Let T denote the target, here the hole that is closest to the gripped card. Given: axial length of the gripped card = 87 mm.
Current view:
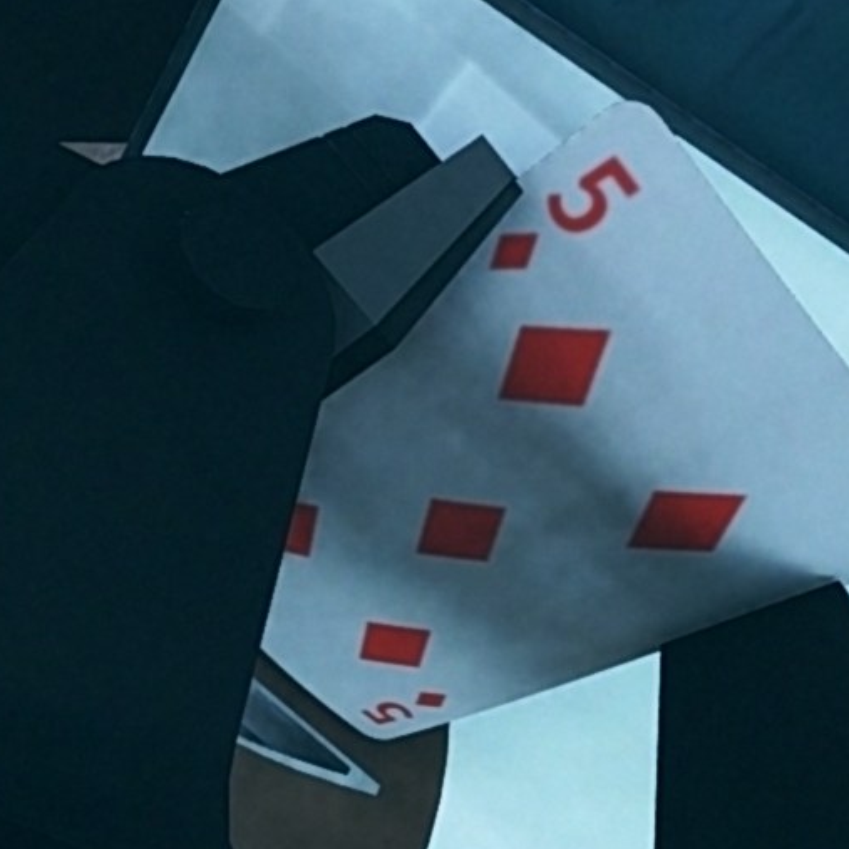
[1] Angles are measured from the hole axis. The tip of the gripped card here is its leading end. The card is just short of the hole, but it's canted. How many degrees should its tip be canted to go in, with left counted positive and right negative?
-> -16°
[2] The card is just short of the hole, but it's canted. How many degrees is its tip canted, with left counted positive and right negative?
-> +16°
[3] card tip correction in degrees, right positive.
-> 16
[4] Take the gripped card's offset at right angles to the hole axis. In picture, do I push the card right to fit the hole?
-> No
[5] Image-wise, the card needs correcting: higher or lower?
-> Lower
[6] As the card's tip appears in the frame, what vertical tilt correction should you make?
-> Tip tilted up
